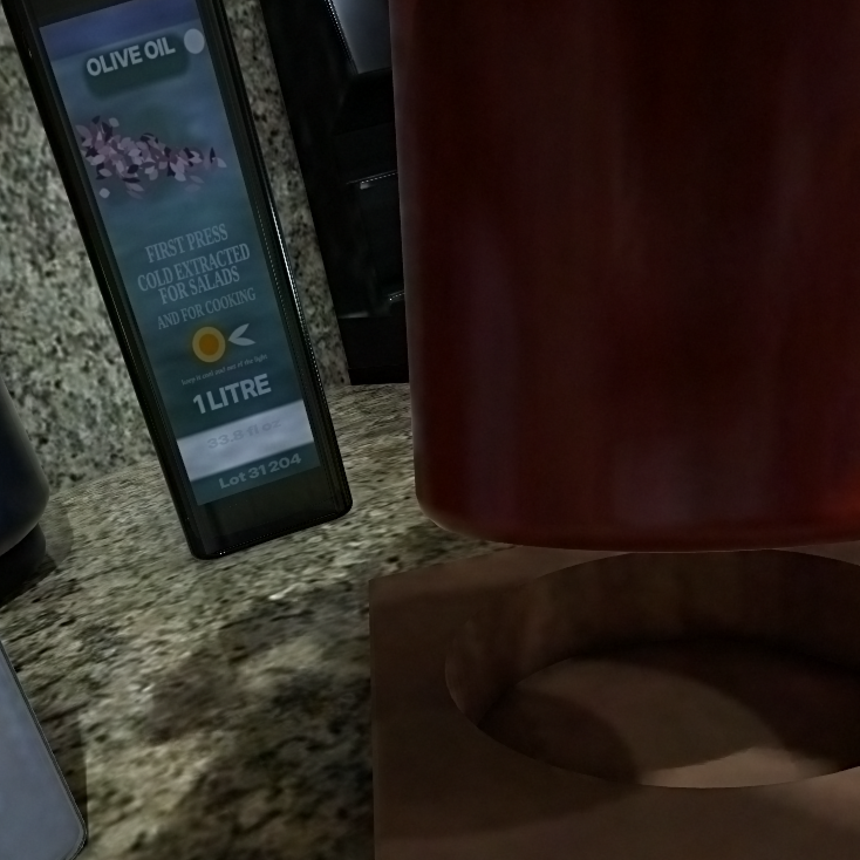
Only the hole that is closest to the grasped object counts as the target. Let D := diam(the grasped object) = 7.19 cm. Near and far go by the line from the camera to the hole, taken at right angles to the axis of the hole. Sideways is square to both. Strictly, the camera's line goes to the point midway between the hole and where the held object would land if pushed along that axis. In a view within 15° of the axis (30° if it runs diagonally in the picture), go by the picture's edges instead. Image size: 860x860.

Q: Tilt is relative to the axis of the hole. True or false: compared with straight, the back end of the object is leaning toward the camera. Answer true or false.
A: false
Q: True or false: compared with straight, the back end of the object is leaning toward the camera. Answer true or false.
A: false
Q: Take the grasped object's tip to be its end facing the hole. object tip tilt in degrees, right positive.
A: -6
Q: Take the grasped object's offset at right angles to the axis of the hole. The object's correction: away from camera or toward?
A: Away from the camera.
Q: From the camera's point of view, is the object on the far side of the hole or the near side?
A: The near side
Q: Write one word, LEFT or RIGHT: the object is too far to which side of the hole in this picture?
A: RIGHT
